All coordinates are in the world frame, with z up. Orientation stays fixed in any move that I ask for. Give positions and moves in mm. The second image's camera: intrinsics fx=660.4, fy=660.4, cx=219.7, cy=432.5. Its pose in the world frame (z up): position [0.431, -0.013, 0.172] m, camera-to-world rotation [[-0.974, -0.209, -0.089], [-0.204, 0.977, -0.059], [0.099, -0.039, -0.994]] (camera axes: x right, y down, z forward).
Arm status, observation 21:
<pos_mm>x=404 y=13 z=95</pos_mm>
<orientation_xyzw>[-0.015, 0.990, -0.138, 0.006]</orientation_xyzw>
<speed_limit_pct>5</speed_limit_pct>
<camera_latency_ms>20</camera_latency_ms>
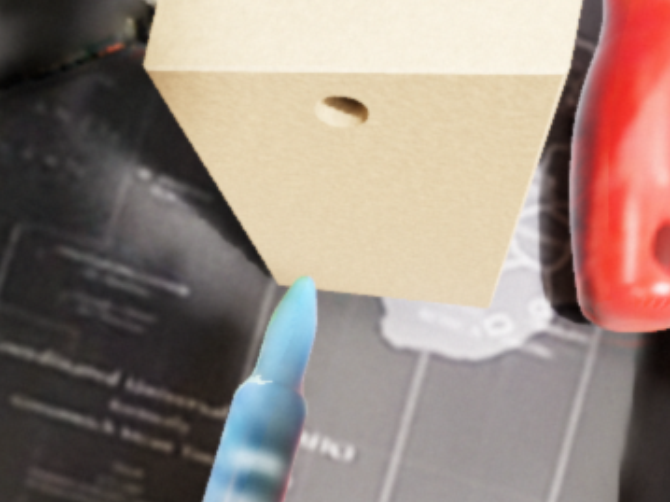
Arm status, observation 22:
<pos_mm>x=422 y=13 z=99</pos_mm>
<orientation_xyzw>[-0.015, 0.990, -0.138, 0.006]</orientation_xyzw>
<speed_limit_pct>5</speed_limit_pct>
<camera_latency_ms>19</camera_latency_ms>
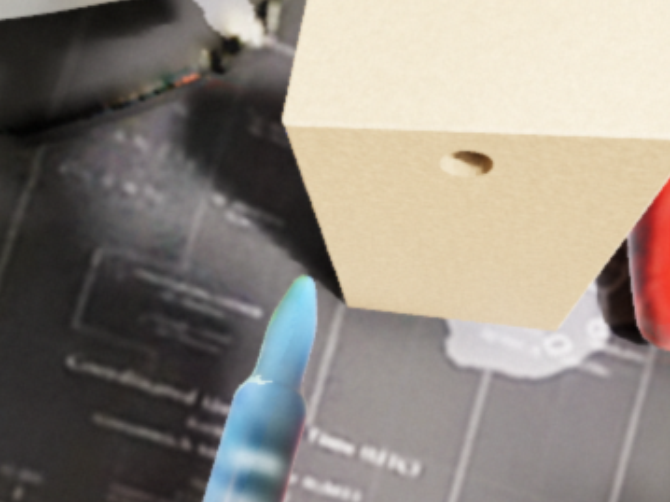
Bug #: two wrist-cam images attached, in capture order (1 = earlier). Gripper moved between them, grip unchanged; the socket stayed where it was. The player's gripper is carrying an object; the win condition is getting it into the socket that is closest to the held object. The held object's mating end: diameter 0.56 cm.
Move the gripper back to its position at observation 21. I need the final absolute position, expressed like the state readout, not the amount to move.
x=404 y=13 z=95
